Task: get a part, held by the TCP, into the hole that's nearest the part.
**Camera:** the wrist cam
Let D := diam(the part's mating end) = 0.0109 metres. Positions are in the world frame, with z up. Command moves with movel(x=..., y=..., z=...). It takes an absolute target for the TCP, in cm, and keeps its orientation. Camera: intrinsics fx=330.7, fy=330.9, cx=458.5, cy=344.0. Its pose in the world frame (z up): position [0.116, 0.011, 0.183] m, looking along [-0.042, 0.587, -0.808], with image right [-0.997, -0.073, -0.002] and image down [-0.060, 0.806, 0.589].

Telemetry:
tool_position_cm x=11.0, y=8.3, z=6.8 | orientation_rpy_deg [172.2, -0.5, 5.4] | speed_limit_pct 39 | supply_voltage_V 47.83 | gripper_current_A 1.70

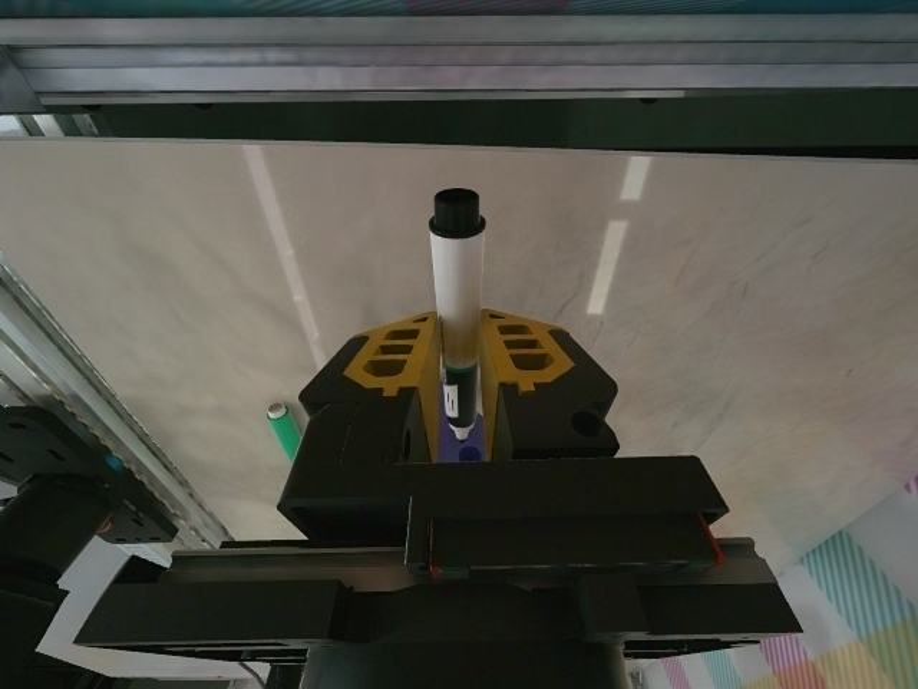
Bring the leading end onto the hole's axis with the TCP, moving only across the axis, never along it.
movel(x=10.6, y=8.3, z=7.2)
